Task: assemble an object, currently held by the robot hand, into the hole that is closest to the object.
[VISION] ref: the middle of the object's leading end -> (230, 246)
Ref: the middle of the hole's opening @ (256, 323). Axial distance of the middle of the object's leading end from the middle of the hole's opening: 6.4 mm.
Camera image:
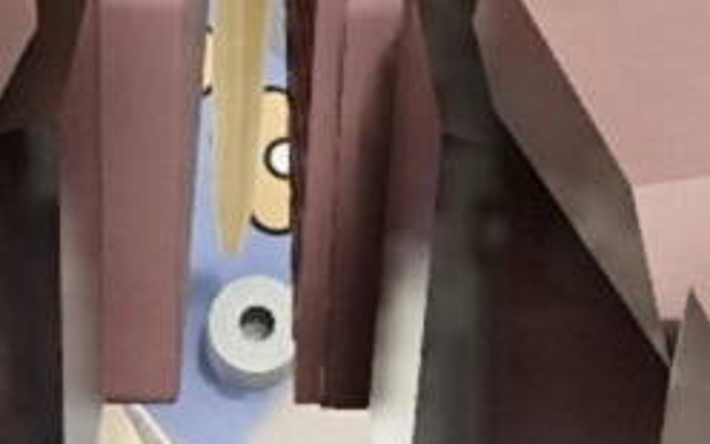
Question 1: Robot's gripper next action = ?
Swing the object's top 2° toward the bottom of the picture, pivoting on its leading end. Move the object 4.3 mm to the right and 10.1 mm toward the bottom of the picture. Then slide it straight in.
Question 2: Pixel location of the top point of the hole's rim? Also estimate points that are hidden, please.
(257, 304)
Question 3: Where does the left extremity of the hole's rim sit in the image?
(238, 323)
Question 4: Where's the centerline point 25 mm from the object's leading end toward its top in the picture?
(233, 191)
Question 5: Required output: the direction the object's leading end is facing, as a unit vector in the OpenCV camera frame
[-0.07, 0.47, 0.88]
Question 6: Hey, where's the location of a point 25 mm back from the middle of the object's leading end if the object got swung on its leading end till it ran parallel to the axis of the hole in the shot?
(233, 198)
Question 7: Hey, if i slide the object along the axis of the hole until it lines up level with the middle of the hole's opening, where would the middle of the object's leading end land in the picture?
(230, 257)
